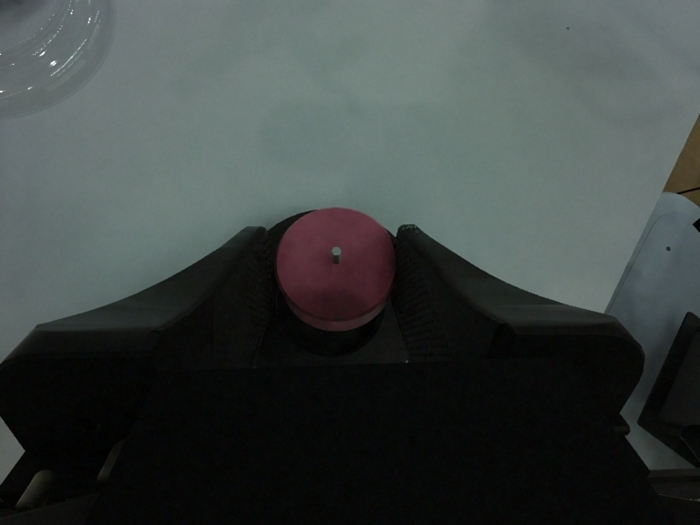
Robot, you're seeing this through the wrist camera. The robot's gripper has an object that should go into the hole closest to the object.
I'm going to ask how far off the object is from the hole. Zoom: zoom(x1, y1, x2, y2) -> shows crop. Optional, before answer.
zoom(210, 90, 490, 370)
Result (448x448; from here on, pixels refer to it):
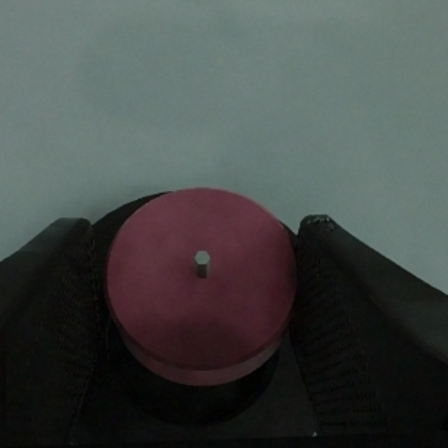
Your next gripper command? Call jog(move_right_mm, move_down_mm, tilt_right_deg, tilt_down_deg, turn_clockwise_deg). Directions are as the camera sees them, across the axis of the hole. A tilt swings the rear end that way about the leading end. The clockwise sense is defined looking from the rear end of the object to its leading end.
jog(-0.5, 7.2, 8, 12, 0)
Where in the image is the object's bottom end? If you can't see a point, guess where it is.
(203, 297)
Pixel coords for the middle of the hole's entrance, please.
(195, 337)
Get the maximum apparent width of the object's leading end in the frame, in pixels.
179
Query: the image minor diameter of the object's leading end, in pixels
168
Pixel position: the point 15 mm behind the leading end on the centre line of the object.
(202, 268)
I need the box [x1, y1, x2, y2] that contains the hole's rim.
[106, 251, 280, 427]
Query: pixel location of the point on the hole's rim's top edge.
(196, 251)
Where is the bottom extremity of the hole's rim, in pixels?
(194, 427)
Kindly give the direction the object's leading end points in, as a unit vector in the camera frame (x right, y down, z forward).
[-0.02, 0.38, 0.93]
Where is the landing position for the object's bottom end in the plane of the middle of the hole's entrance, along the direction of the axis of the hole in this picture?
(198, 303)
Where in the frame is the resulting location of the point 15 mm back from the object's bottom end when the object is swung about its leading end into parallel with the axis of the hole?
(213, 285)
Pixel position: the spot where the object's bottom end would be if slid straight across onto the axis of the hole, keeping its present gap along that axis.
(200, 333)
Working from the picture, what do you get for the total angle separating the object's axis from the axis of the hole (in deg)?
14
